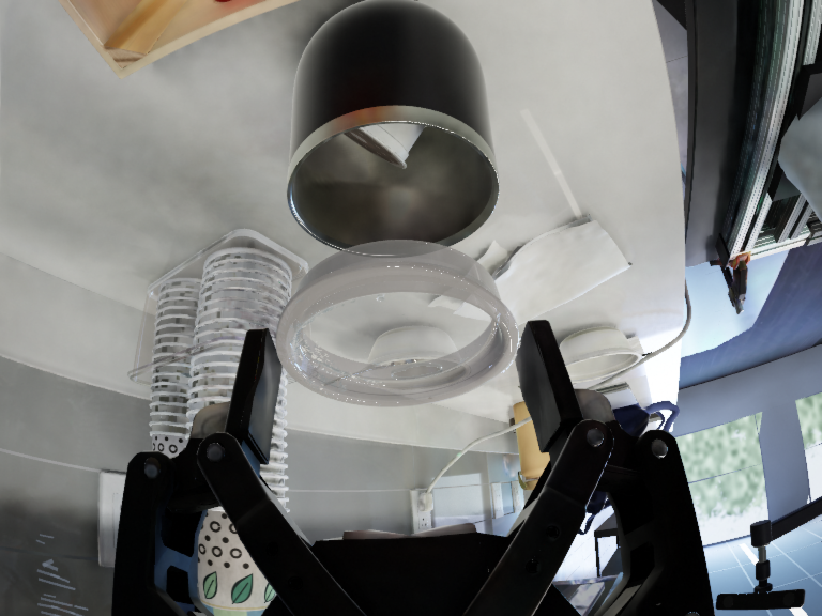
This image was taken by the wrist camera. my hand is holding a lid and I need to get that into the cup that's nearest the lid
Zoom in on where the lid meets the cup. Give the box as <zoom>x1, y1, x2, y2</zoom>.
<zoom>220, 70, 580, 430</zoom>
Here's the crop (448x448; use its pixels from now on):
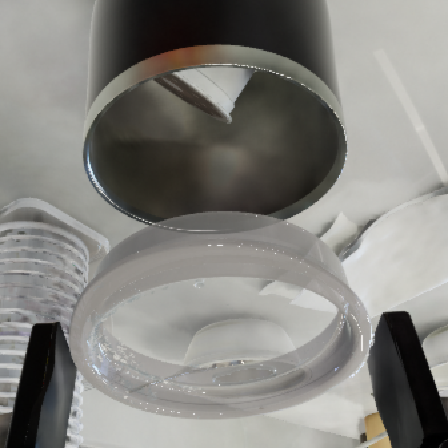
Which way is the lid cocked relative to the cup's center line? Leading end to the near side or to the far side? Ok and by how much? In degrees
far side, 12°
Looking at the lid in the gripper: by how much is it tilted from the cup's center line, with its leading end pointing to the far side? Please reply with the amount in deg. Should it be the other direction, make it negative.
+12
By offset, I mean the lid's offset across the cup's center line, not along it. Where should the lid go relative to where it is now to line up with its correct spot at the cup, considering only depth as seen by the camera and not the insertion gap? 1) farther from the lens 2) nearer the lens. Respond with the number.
2
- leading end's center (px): [220, 305]
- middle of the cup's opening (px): [215, 164]
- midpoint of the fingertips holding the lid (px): [219, 307]
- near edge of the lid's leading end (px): [216, 209]
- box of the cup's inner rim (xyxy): [88, 68, 340, 231]
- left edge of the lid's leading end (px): [92, 310]
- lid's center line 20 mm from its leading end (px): [223, 367]
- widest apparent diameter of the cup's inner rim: 252 px
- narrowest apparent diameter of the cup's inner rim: 162 px
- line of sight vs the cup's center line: 51°
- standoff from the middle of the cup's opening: 40 mm
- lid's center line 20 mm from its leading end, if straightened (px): [223, 374]
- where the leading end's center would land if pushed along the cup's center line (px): [215, 188]
